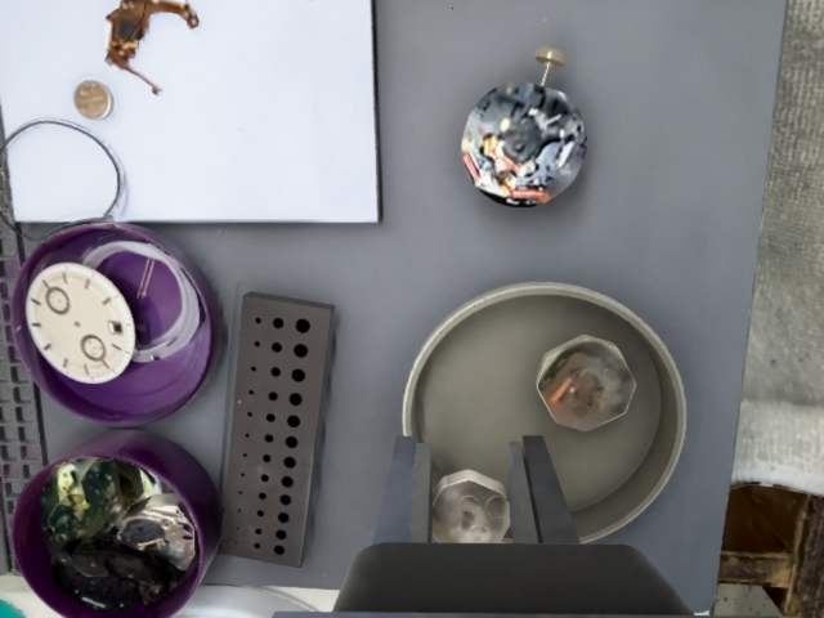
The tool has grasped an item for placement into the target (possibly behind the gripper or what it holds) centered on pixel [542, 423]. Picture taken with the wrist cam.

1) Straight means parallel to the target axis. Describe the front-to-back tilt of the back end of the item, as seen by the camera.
Leaning away from the camera

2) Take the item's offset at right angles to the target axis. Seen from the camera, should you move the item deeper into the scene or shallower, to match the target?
Shallower

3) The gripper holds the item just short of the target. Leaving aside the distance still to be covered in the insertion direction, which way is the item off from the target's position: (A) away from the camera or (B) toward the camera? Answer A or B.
A

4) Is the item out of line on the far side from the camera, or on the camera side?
On the far side from the camera, 6.2 mm.

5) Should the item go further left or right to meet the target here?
right

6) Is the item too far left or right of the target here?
left
